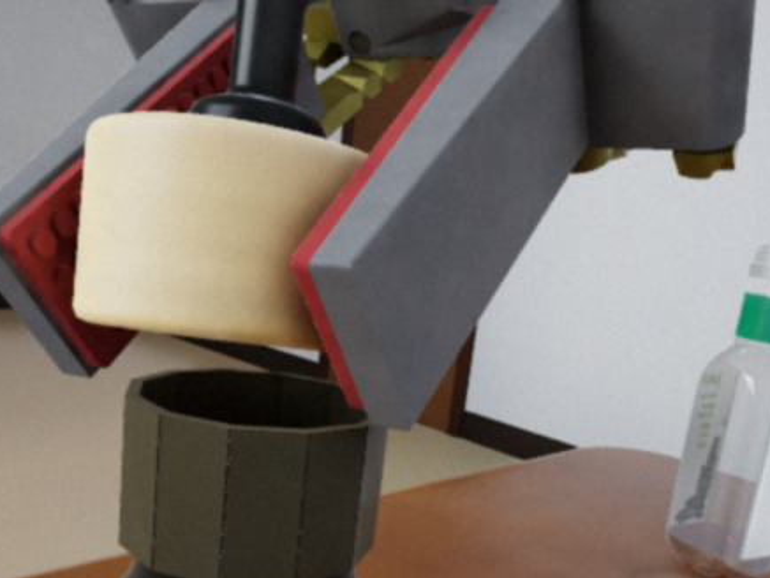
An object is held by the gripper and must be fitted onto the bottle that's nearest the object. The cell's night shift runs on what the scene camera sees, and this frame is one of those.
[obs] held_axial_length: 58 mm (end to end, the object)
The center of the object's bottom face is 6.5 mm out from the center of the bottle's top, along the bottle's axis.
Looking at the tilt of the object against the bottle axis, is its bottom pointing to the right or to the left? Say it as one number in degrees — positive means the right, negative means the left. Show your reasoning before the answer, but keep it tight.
Bottom at [239, 339]
30 mm back along its center line: [263, 90]
If it were straight, that would be at [259, 82]
The difference has a component of 4.5 px to the right
At about 8.88 px/mm, that's 4.5 / 8.88 = 0.5 mm
Its back end leans asin(0.5 / 30) = 1° that way, so its bottom points to the left
So: -1
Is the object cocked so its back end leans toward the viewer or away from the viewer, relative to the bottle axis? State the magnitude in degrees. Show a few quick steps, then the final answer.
If it were straight, the object would be seen about 80° from end-on
It's seen about 89° from end-on
Its back end leans 89 - 80 = 9° away from the viewer, so its bottom points toward the viewer
So: 9 degrees away
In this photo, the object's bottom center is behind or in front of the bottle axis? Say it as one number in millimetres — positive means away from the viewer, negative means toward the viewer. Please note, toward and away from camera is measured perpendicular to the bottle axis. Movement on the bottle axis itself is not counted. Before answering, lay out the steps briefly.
Bottom at [239, 339], bottle at [262, 396]
Gap along the axis ≈ 6.5 mm
Pushed straight on, it lands at [235, 390]
Its miss has a component of 3.7 px away from the viewer
Scale that way ≈ 1.85 px/mm
Offset = 3.7 / 1.85 = 2.0 mm
So: 2.0
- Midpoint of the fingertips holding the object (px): [192, 316]
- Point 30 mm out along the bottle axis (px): [284, 145]
